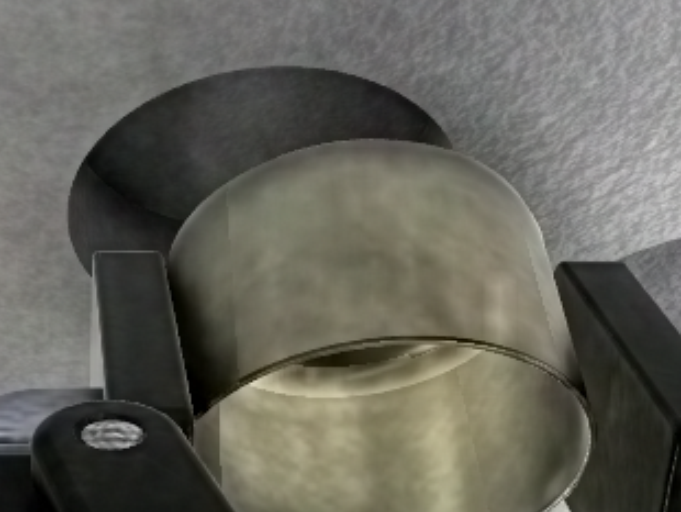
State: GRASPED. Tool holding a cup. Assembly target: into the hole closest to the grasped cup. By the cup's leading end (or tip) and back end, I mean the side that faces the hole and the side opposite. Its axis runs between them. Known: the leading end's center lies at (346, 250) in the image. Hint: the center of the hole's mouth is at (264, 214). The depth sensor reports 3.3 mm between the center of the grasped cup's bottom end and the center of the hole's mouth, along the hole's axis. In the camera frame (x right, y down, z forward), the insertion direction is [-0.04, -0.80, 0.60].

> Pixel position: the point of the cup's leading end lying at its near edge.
(334, 131)

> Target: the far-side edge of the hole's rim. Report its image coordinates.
(283, 333)

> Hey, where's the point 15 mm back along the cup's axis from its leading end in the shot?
(363, 363)

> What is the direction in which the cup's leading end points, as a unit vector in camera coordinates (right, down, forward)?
[-0.04, -0.80, 0.59]

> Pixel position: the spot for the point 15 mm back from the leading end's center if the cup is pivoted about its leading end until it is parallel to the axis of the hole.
(363, 362)

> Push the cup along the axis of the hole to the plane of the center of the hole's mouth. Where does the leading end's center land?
(342, 226)

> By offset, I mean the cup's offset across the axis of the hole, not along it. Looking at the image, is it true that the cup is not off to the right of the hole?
No

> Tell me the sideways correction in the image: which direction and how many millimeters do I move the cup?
Left, 8 mm

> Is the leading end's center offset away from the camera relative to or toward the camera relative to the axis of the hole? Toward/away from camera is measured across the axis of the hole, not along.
Away

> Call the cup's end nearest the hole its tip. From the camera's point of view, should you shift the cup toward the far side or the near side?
The near side
